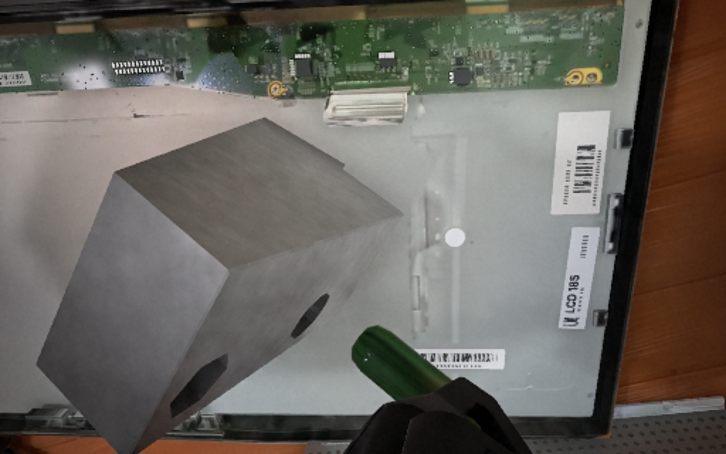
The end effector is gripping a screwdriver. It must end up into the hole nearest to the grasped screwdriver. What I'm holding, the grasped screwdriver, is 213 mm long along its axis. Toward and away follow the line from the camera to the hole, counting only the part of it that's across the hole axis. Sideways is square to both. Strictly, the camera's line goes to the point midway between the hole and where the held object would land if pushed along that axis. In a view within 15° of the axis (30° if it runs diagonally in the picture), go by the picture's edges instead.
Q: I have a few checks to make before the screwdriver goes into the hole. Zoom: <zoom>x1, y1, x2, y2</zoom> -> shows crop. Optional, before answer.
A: <zoom>260, 220, 470, 430</zoom>
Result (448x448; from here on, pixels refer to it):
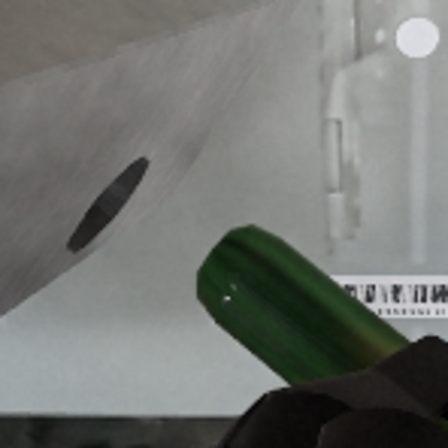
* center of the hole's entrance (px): (109, 205)
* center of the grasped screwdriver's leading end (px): (211, 249)
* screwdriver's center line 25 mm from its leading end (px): (331, 347)
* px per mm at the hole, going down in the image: 5.9
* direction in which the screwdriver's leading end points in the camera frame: [-0.78, -0.59, 0.21]
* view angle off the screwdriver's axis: 86°
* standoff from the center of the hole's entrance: 19 mm
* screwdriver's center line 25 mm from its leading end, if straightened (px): (330, 348)
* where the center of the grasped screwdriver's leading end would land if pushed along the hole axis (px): (126, 178)
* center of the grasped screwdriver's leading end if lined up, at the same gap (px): (193, 275)

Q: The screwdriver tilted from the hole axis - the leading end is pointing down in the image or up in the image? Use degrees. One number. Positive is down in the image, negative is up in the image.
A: 0

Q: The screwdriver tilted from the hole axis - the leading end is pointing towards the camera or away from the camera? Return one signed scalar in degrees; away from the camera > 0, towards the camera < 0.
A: -2

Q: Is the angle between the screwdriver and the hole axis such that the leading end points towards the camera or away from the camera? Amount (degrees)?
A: towards, 2°

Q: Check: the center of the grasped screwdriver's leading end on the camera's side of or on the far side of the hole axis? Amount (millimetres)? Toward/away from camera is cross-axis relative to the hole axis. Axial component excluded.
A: Can't tell exactly from this view: probably between 6 mm to the camera's side and 5 mm to the far side. I'd look again from closer, or from another side.

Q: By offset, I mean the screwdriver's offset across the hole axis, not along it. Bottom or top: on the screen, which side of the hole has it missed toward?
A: top
